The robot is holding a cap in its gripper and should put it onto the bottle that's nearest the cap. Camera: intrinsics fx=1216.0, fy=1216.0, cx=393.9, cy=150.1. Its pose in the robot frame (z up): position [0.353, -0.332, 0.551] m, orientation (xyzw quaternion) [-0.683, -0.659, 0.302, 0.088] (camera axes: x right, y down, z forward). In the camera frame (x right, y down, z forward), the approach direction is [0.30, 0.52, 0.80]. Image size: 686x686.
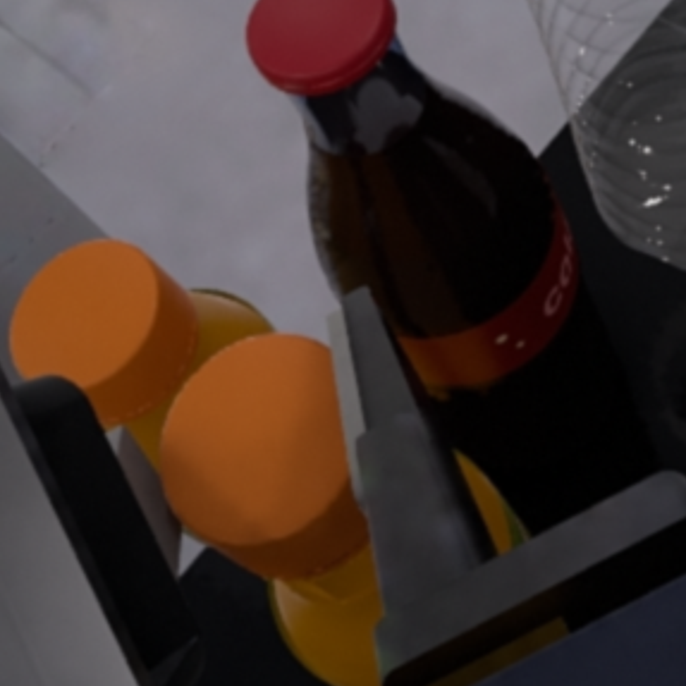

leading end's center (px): (302, 472)
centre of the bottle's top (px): (314, 498)
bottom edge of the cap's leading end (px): (298, 581)
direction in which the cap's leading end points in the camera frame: [0.30, 0.52, 0.80]
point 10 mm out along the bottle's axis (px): (292, 479)
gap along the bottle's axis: 13.6 mm
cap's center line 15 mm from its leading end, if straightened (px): (265, 440)
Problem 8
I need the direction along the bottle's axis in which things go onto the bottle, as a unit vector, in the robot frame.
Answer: [0.00, 0.00, -1.00]
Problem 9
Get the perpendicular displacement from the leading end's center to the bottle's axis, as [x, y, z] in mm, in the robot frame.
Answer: [-0.1, -3.2, 0.0]
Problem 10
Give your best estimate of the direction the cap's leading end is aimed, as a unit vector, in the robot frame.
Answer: [0.00, 0.00, -1.00]
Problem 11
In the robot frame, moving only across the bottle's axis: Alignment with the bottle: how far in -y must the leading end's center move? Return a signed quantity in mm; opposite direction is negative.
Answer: 3.2
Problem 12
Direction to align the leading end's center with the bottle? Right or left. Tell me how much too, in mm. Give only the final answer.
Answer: left, 3.1 mm
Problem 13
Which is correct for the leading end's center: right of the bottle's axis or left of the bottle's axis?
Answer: right
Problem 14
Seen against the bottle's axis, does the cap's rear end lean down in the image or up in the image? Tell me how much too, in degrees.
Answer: 0°
